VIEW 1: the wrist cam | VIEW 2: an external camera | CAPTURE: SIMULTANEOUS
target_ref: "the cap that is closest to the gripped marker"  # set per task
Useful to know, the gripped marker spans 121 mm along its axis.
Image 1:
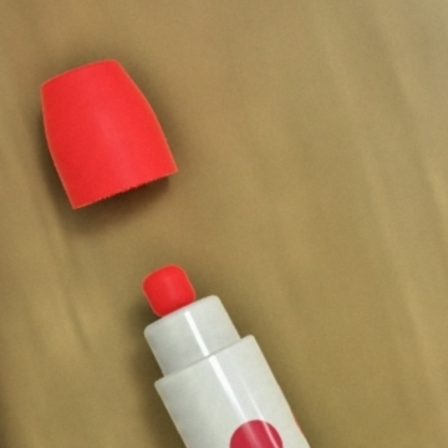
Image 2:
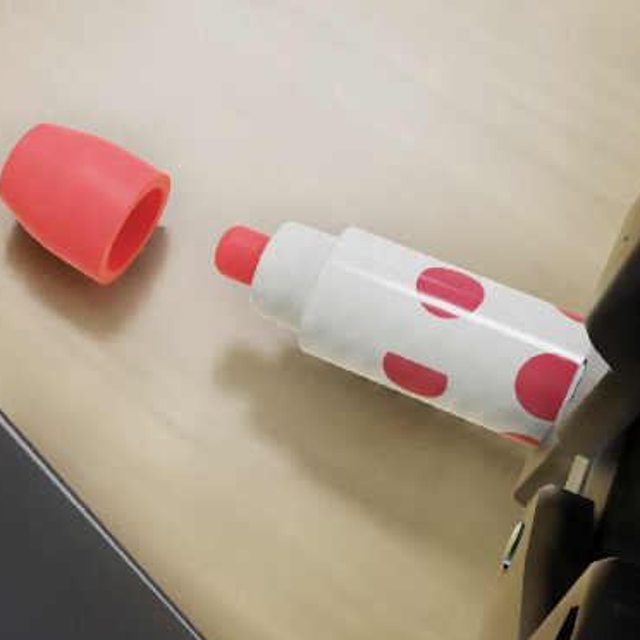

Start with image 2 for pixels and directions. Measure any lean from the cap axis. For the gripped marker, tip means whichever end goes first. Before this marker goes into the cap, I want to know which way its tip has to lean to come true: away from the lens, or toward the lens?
Toward the lens
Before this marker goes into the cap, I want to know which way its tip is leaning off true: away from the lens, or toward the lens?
Away from the lens
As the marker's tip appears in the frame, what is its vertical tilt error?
Tip tilted down
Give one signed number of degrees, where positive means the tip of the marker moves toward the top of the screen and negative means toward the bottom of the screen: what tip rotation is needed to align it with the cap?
9
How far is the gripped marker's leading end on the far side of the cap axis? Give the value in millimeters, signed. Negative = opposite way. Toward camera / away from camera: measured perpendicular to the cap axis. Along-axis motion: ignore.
-7
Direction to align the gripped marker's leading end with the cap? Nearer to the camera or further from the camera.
Further
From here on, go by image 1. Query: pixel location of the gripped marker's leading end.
(158, 270)
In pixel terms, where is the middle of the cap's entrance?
(126, 189)
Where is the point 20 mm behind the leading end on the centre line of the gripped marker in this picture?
(217, 387)
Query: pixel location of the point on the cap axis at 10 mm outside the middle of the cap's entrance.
(150, 249)
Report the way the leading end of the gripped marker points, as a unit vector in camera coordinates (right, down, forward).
[-0.44, -0.89, -0.08]
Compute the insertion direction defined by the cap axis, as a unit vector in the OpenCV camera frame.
[-0.34, -0.91, -0.23]
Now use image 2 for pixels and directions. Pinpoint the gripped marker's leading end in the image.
(221, 246)
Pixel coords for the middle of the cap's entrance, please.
(135, 229)
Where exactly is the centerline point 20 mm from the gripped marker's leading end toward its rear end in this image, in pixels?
(362, 303)
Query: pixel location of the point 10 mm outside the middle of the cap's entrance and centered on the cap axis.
(196, 267)
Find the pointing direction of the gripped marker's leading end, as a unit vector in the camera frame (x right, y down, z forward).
[-0.88, -0.38, 0.27]
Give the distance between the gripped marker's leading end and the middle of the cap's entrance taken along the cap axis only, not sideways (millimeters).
13
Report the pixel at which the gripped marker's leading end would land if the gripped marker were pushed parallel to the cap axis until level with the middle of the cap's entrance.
(138, 195)
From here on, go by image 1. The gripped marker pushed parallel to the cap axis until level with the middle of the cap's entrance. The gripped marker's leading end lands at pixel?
(125, 189)
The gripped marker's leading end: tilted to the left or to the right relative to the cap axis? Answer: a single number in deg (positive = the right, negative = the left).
-5
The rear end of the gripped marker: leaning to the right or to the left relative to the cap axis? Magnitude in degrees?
5 degrees right
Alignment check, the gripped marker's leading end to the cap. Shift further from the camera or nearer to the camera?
Further
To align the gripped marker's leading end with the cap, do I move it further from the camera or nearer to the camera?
Further
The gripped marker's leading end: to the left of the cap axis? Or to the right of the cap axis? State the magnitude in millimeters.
0 mm
